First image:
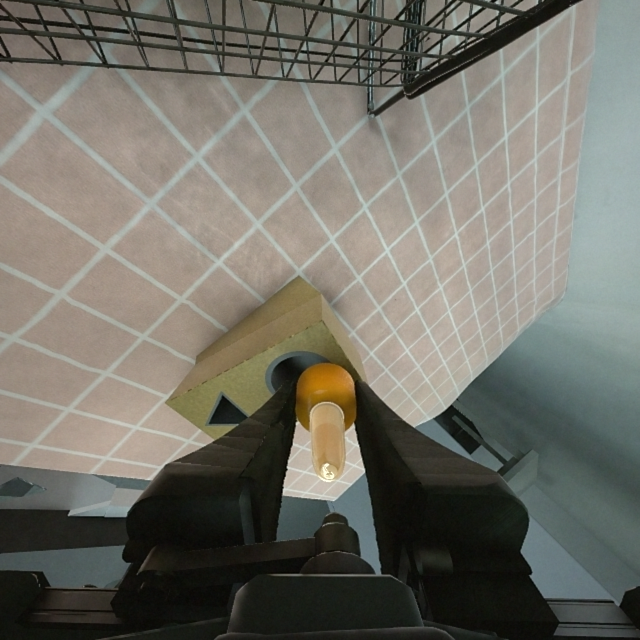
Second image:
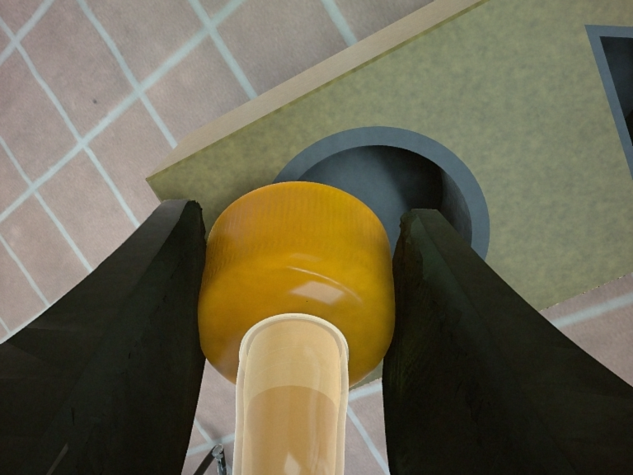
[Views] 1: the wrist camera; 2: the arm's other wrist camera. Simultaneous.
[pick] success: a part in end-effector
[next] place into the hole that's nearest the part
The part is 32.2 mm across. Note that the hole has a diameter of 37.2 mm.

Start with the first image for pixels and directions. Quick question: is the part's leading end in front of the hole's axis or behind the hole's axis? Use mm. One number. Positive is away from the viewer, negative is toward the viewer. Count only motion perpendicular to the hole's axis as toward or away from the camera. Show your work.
The first image: leading end at (325, 388), hole at (302, 381)
The second image: leading end at (298, 257), hole at (372, 242)
Let g be the gap along the axis, d the offset away from the first image's camera, and s the offset to the right in the first image
s ≈ 13.6 mm
In the first image it looks 2.9 mm out along the axis: 0.7 g + 0.72 d - 0.05 s = 2.9
In the second image it looks -0.4 mm out along the axis: 0.41 g - 0.86 d - 0.31 s = -0.4
Solving: g = 6.5 mm, d = -1.3 mm
Answer: -1.3
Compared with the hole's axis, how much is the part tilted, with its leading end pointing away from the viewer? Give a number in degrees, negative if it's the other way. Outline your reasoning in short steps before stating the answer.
If it were straight, the part would be seen about 46° from end-on
It's seen about 34° from end-on
Its tail end leans 46 - 34 = 12° toward the viewer, so its leading end points away from the viewer
Answer: 12
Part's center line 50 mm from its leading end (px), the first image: (330, 475)
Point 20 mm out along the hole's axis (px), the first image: (299, 409)
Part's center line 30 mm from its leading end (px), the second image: (290, 393)
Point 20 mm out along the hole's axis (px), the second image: (384, 294)
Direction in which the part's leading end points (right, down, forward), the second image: [0.01, -0.58, 0.82]
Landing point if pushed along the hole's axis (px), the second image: (299, 242)
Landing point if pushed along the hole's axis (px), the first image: (325, 379)
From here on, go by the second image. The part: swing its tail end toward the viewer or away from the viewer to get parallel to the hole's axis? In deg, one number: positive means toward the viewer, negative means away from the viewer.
12
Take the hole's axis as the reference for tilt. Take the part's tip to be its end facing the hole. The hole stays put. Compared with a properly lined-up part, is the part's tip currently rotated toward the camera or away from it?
The tip is rotated 12° toward the camera.
